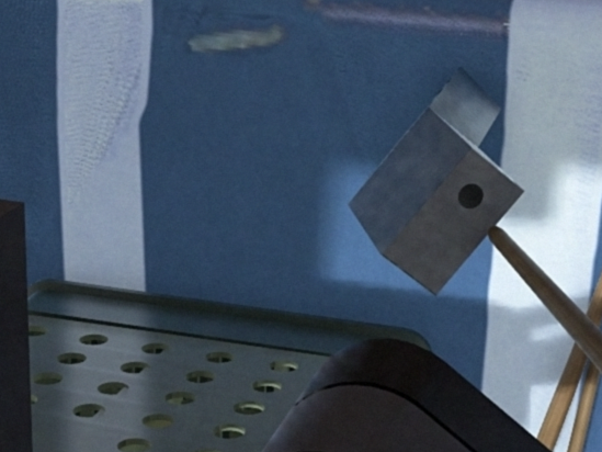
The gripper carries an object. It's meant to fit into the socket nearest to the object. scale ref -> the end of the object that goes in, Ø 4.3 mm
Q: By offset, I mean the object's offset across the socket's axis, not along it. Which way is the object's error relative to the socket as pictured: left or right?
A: Right
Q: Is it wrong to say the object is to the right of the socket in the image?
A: No
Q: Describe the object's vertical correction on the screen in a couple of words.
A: Move it up
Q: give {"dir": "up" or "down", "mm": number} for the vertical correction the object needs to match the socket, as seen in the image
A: {"dir": "up", "mm": 8}
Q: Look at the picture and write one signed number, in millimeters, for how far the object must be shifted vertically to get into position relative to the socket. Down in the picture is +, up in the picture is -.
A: -8 mm
